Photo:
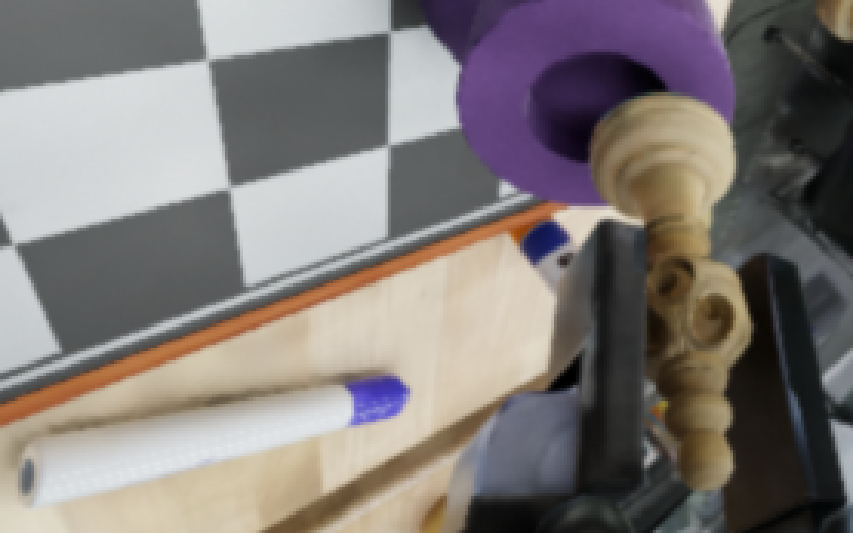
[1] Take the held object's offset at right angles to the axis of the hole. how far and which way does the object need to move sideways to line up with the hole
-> 12.6 mm left
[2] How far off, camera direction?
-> 1.9 mm too far from the camera.
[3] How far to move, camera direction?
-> 1.9 mm toward the camera.
